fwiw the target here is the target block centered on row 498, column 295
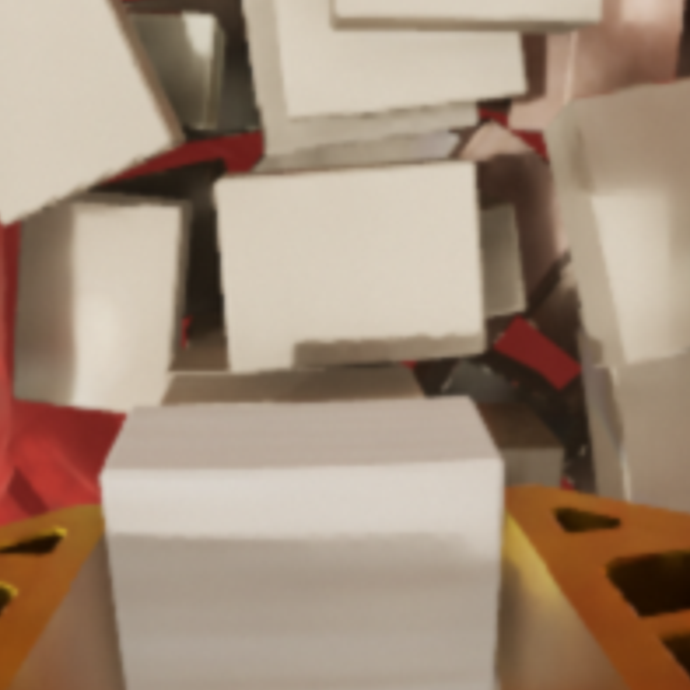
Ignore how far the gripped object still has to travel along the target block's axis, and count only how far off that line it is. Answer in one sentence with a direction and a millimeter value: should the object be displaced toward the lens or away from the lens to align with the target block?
It should be displaced 7.5 mm away from the lens.
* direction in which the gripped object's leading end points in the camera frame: [-0.02, -0.10, 0.99]
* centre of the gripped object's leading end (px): (304, 517)
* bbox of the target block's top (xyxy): [154, 393, 430, 591]
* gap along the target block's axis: 24.7 mm
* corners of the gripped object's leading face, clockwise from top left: (129, 403), (472, 393), (465, 612), (151, 621)
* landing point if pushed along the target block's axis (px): (300, 445)
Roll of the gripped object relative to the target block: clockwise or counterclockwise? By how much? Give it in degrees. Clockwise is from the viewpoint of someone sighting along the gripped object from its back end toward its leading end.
clockwise, 1°
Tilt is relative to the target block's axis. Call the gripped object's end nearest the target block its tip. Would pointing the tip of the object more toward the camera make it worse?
Yes
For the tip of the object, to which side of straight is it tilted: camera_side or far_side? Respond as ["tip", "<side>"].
["tip", "camera_side"]
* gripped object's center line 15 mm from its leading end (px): (306, 588)
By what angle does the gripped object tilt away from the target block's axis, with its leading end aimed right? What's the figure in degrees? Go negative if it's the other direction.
1
